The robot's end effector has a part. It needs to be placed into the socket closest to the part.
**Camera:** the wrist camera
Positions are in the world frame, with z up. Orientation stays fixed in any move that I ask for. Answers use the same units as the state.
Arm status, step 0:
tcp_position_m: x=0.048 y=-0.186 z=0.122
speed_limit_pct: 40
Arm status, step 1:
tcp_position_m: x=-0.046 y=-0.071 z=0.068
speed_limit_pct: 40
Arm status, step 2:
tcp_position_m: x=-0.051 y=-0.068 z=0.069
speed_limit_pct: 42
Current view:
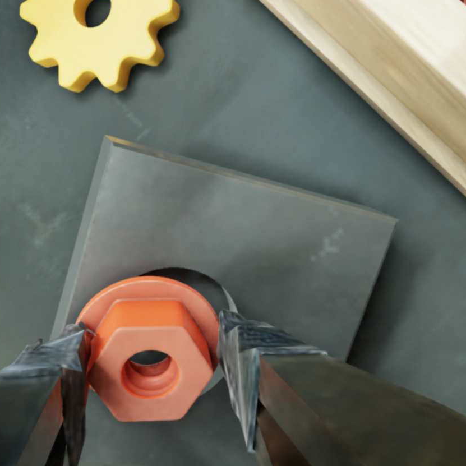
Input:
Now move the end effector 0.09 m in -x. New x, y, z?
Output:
x=-0.141 y=-0.068 z=0.069
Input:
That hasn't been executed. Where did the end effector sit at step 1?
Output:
x=-0.046 y=-0.071 z=0.068
